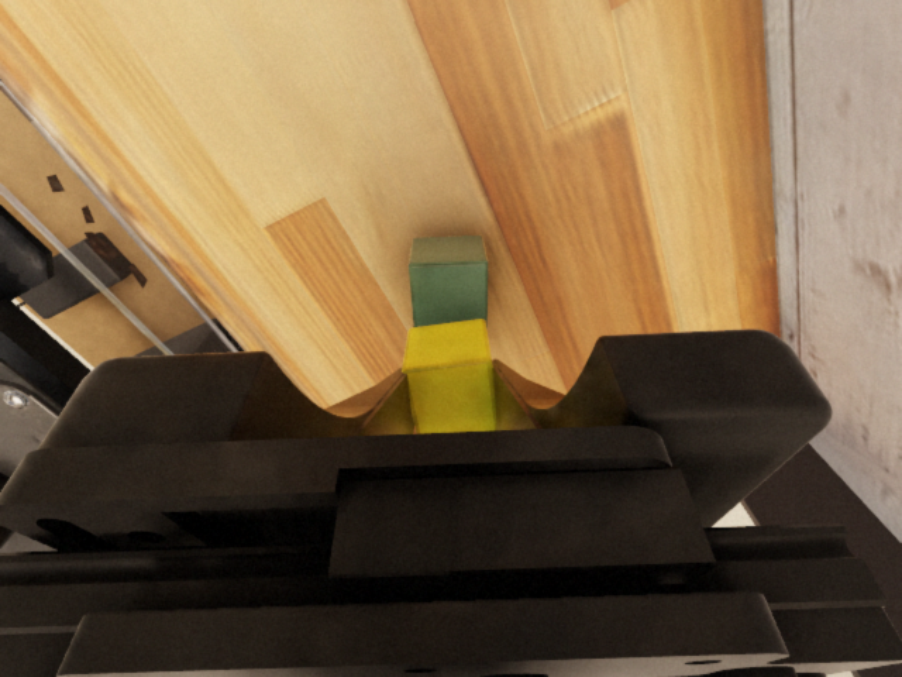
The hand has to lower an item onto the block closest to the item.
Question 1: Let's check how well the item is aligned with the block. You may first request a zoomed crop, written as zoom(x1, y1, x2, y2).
zoom(350, 190, 600, 440)
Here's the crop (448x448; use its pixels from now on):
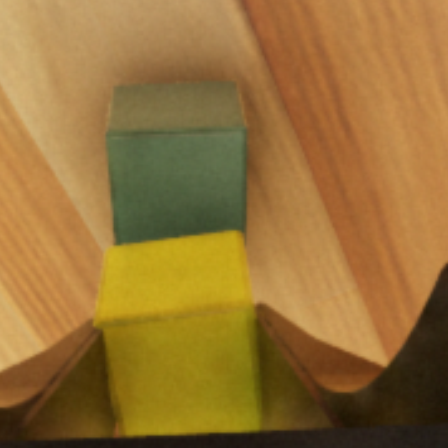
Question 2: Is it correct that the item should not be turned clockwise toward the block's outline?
No
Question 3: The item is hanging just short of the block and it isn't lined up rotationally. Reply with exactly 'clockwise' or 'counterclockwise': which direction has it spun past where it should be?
counterclockwise
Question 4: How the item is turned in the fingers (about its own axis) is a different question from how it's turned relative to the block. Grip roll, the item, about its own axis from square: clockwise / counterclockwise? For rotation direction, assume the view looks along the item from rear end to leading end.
counterclockwise
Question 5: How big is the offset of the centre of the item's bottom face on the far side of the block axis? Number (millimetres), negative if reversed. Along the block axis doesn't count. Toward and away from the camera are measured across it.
2
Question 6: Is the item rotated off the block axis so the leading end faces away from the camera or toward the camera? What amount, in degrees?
away, 4°
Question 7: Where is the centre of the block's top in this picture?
(180, 254)
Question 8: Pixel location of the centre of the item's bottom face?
(182, 297)
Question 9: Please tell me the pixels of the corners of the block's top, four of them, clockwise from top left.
(103, 132), (249, 127), (244, 355), (123, 359)
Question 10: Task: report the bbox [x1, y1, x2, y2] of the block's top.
[103, 127, 249, 359]
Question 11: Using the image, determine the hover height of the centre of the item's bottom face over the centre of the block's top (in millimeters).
15 mm
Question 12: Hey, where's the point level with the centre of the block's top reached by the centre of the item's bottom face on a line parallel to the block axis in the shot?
(181, 259)
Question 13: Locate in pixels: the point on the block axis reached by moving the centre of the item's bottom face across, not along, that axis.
(181, 291)
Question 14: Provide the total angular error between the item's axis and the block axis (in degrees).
4°
